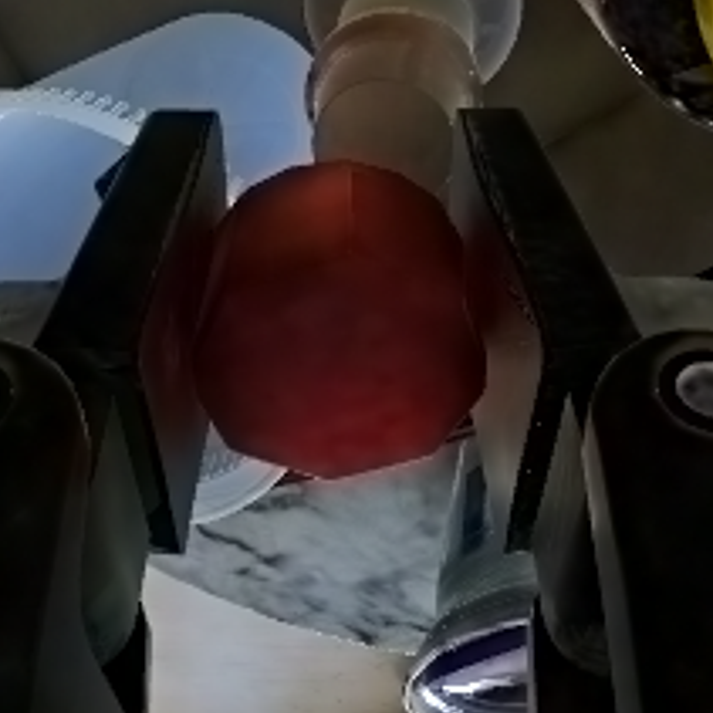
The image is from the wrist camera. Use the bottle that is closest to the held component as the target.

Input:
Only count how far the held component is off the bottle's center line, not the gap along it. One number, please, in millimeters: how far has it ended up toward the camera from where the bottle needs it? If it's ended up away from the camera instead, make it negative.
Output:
-2.0 mm
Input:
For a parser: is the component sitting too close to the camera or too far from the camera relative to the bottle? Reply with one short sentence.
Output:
It is too far from the camera.
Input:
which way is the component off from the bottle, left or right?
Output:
left
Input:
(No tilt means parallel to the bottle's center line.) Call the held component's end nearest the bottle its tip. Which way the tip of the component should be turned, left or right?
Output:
It should be turned to the right.
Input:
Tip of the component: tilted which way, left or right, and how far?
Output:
9° to the left
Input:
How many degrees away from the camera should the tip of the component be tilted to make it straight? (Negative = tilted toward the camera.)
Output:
3°
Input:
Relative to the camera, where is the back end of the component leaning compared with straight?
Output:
Away from the camera
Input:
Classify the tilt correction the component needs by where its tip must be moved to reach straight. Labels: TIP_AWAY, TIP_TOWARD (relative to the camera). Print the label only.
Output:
TIP_AWAY
